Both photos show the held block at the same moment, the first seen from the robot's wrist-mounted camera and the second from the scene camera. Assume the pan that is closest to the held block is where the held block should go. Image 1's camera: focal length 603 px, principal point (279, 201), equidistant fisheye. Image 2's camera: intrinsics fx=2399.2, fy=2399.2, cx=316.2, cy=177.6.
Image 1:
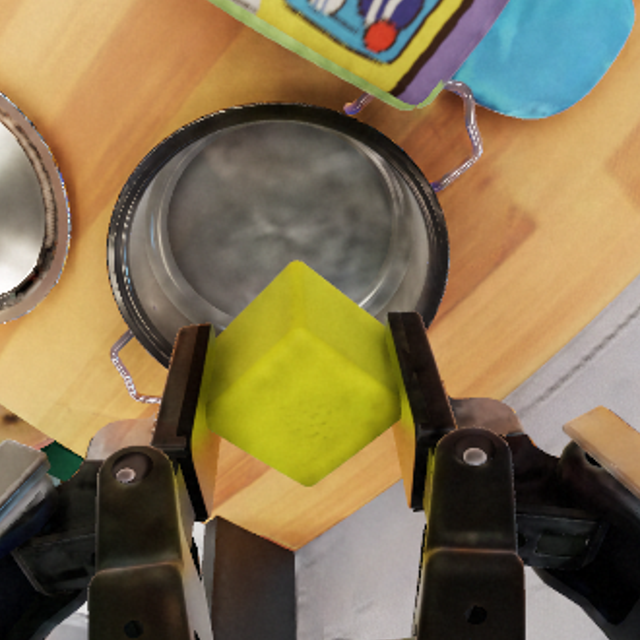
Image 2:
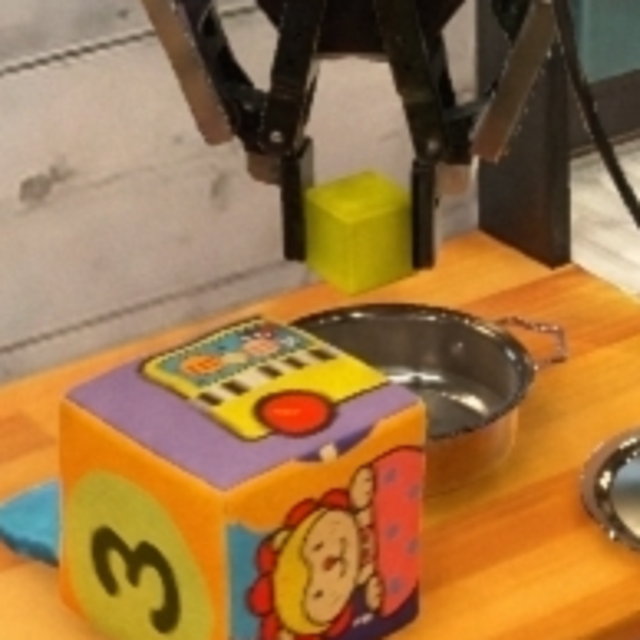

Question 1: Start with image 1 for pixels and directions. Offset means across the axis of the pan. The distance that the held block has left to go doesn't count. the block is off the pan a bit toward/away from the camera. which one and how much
toward, 6.5 mm

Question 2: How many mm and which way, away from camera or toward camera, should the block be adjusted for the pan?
6.5 mm away from the camera.

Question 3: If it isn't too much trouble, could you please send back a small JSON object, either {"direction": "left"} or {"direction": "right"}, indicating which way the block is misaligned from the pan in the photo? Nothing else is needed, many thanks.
{"direction": "right"}

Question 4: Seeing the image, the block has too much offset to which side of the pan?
The right
